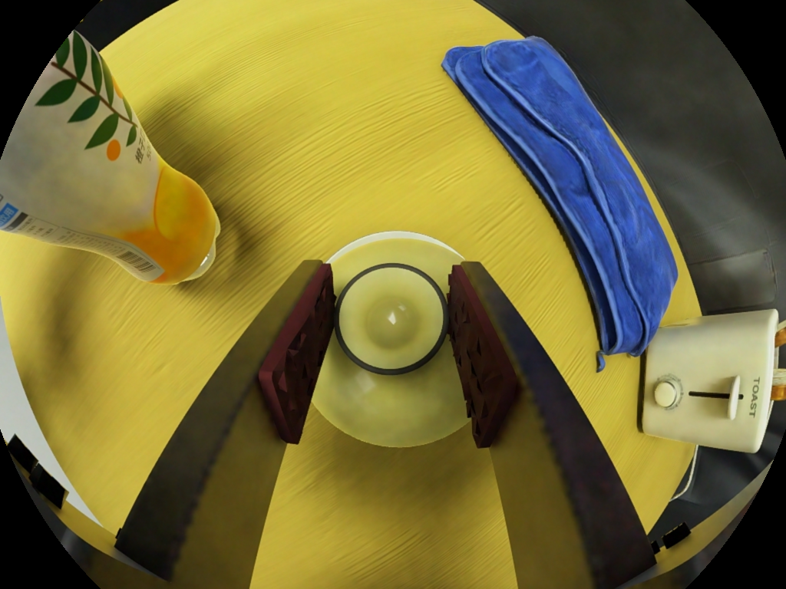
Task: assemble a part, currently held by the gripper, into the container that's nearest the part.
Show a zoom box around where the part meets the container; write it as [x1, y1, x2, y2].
[170, 80, 610, 520]
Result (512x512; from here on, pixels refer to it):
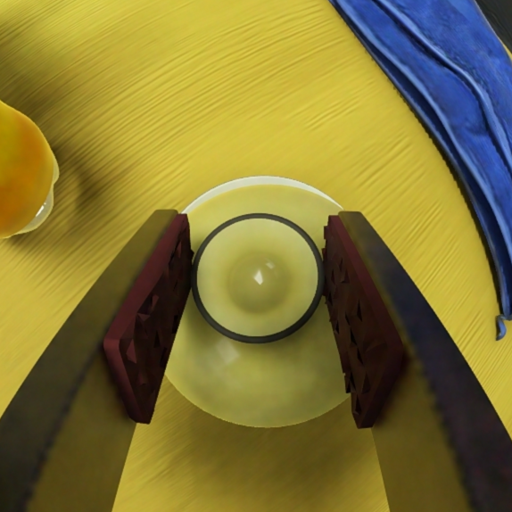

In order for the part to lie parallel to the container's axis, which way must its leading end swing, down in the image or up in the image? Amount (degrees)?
Up, 11°

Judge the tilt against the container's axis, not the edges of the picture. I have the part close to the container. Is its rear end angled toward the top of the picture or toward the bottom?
Top

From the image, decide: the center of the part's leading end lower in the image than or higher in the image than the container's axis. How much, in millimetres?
Lower, 2.5 mm

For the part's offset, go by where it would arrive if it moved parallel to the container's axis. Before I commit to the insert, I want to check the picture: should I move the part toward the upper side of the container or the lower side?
Move it toward the upper side in the picture.

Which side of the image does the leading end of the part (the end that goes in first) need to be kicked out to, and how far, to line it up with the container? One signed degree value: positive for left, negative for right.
15°

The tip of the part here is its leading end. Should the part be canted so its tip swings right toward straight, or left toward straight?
Left
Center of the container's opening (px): [273, 290]
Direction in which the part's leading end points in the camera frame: [0.08, 0.31, 0.95]
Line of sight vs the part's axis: 10°

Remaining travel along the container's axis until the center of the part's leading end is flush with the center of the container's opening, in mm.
Can't tell exactly from nearly end-on: probably 14 to 28 mm. A side view would help.
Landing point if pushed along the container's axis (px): [251, 297]
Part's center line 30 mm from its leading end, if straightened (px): [295, 303]
